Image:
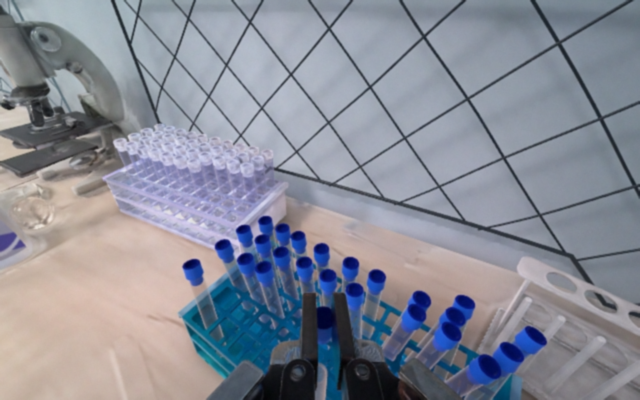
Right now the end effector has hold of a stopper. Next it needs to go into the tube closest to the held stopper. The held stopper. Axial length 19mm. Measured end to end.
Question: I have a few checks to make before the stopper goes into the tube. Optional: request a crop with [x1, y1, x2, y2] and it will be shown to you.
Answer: [250, 300, 350, 400]
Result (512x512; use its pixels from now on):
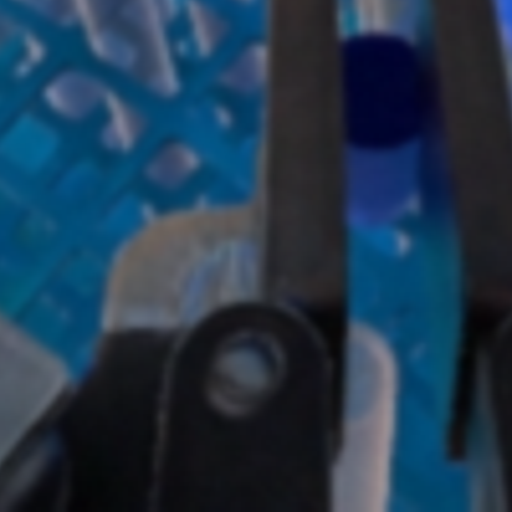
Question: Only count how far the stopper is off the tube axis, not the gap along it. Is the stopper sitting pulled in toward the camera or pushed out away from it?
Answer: Pushed out away from the camera, 7.7 mm.
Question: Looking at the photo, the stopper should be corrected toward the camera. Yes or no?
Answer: Yes
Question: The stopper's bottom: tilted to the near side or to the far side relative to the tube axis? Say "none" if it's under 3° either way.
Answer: none
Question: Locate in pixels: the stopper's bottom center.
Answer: (369,187)
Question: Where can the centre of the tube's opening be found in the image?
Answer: (345,373)
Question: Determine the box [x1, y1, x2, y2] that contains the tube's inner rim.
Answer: [302, 328, 388, 421]
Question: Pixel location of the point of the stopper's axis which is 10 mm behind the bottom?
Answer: (372,136)
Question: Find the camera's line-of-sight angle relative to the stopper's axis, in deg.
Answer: 28°
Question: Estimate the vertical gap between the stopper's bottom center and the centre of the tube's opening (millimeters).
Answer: 26.8 mm
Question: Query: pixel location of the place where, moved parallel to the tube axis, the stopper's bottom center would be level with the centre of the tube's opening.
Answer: (363,304)
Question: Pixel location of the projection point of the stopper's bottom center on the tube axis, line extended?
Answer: (349,258)
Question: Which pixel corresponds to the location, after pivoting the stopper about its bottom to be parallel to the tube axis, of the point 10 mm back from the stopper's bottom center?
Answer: (372,136)
